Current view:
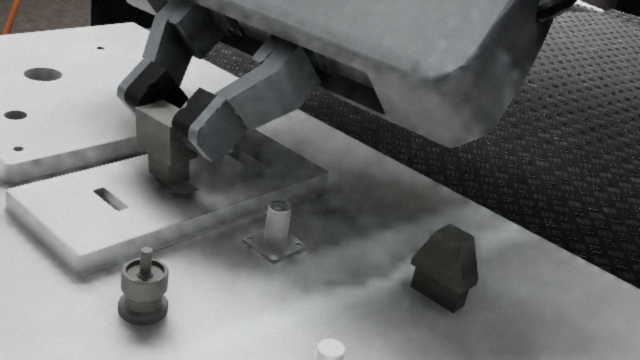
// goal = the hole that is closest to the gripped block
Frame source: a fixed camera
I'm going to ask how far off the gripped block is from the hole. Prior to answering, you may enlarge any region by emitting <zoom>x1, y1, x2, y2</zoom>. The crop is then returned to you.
<zoom>130, 80, 260, 210</zoom>
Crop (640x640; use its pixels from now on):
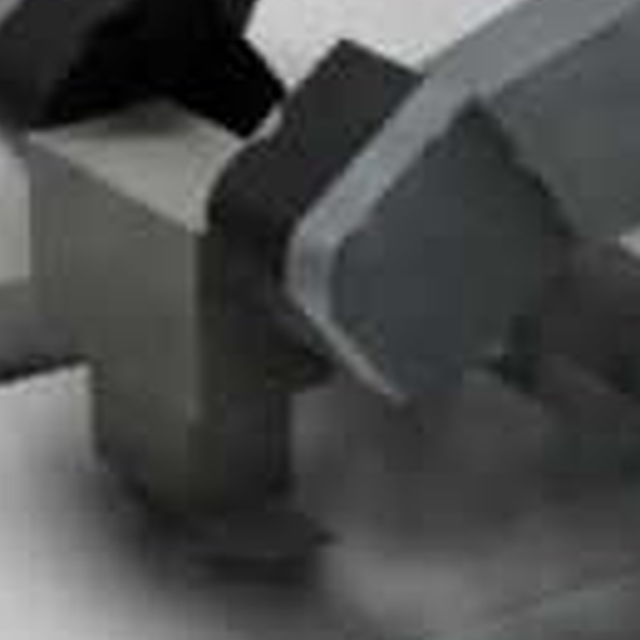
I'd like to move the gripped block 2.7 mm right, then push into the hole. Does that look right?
No. Tilt the gripped block's rear end 4.4 degrees right, pivoting on its lower end. Then make that move, and push it straight in.
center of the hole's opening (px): [217, 503]
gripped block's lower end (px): [184, 468]
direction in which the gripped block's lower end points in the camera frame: [-0.09, 0.87, 0.49]
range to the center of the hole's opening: 28.5 cm
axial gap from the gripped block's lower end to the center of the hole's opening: 2.5 mm
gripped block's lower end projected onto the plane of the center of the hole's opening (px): [182, 497]
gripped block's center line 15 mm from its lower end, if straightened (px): [196, 292]
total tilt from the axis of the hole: 4.5 degrees
